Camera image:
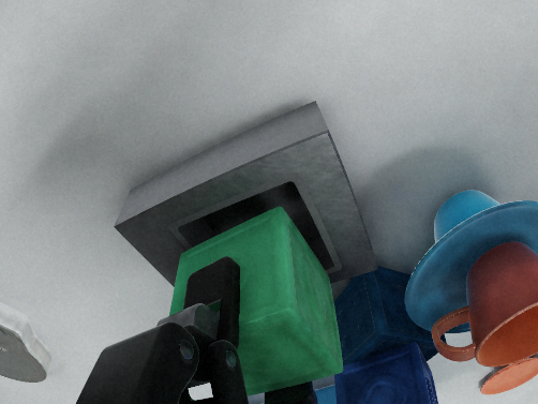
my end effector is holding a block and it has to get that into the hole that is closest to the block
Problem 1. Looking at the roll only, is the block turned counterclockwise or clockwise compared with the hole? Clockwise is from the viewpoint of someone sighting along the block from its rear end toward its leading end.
Counterclockwise
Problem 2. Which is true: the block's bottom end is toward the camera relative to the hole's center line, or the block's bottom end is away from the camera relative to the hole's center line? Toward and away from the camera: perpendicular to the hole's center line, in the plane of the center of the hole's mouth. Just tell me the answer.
Away
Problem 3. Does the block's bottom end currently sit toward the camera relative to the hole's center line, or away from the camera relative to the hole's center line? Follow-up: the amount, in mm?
Away, 8.9 mm
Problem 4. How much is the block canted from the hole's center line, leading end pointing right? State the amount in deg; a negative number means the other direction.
-1
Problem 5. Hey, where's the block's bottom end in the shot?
[257, 264]
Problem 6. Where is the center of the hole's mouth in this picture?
[259, 248]
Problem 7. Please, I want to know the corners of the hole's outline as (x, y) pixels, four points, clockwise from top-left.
[175, 228], [293, 179], [335, 267], [235, 297]
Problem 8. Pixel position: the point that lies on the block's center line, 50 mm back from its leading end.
[259, 357]
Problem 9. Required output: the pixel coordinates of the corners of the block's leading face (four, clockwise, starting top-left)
[179, 252], [281, 202], [329, 276], [240, 309]
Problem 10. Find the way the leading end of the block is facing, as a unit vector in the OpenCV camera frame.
[0.06, -0.74, 0.66]
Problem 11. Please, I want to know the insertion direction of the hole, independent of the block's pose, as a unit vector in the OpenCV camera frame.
[0.09, -0.75, 0.66]
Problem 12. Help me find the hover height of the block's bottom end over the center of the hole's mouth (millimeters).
2.2 mm
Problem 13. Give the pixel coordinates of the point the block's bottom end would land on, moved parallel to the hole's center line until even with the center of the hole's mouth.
[257, 261]
